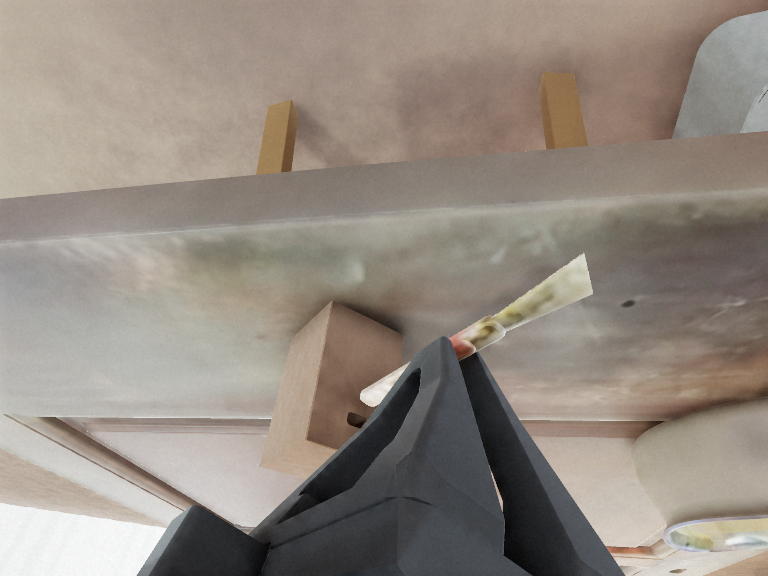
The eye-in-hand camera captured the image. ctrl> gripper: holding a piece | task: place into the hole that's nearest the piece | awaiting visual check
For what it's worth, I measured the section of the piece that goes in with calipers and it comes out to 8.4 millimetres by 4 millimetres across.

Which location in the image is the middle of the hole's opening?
[357, 420]
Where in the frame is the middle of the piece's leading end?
[365, 400]
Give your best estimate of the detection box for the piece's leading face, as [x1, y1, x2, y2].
[358, 392, 372, 407]
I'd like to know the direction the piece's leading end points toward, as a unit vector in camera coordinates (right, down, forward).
[-0.58, 0.49, 0.66]
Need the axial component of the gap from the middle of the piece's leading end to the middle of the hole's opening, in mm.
8.1 mm
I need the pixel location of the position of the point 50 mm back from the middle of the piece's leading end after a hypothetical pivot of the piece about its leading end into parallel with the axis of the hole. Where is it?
[446, 352]
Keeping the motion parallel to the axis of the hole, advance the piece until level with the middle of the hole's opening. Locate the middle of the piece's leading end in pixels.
[354, 406]
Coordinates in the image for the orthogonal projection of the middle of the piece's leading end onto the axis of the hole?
[367, 415]
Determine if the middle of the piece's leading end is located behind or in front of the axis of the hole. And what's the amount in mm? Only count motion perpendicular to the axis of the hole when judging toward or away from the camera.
behind, 2.5 mm
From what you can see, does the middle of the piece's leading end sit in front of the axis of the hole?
no
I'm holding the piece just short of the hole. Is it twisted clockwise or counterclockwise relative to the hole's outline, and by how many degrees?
Clockwise, 17 degrees.
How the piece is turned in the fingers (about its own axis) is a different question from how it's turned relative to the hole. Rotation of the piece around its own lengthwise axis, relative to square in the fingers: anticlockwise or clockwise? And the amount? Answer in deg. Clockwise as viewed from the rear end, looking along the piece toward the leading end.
clockwise, 1 deg
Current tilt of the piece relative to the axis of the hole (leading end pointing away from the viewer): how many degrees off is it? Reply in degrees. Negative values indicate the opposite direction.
+2
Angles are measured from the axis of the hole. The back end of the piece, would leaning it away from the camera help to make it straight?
Yes
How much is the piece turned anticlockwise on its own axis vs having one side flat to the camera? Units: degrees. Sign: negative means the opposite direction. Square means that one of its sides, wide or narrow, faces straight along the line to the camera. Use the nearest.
+31
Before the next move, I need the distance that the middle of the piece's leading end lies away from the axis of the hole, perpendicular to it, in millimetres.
6.4 mm
